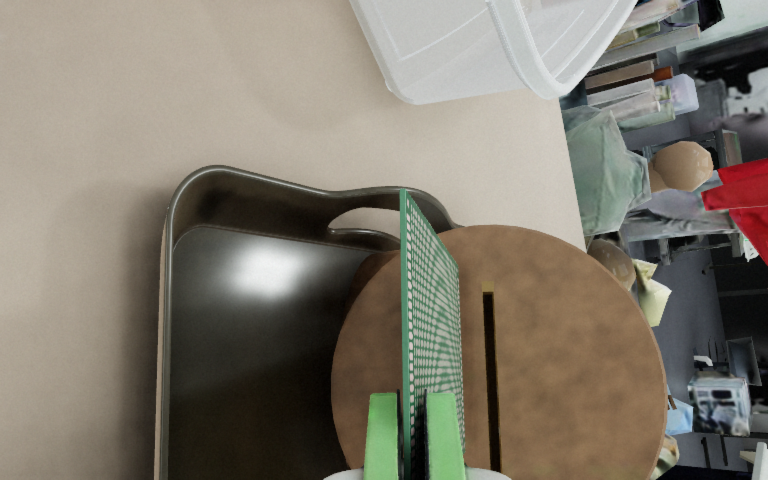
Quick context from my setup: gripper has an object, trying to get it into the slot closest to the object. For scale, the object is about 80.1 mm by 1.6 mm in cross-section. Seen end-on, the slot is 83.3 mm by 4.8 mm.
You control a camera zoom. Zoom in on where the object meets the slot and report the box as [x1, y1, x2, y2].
[240, 20, 700, 480]
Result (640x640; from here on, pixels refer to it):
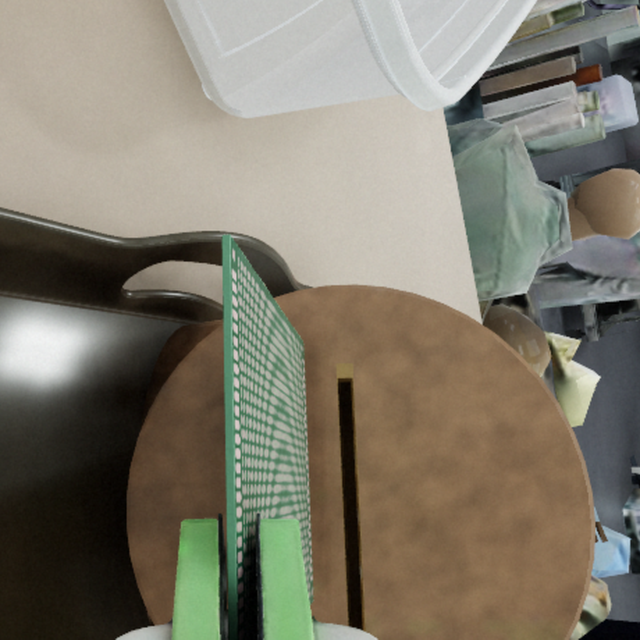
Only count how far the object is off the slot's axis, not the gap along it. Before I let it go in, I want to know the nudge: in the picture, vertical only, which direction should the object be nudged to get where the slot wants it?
Down
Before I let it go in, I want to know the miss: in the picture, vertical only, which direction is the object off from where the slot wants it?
Up
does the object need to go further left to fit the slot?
no
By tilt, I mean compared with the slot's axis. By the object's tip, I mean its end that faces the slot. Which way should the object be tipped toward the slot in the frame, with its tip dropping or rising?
rising
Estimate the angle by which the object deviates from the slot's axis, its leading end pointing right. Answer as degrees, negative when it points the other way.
5
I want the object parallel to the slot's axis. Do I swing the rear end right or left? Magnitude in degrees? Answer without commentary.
5° right
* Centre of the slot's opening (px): (351, 510)
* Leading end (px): (306, 467)
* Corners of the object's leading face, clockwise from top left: (298, 342), (303, 342), (313, 600), (308, 600)
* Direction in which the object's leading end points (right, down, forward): [0.23, 0.21, 0.95]
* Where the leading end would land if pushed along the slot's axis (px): (306, 467)
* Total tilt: 6°
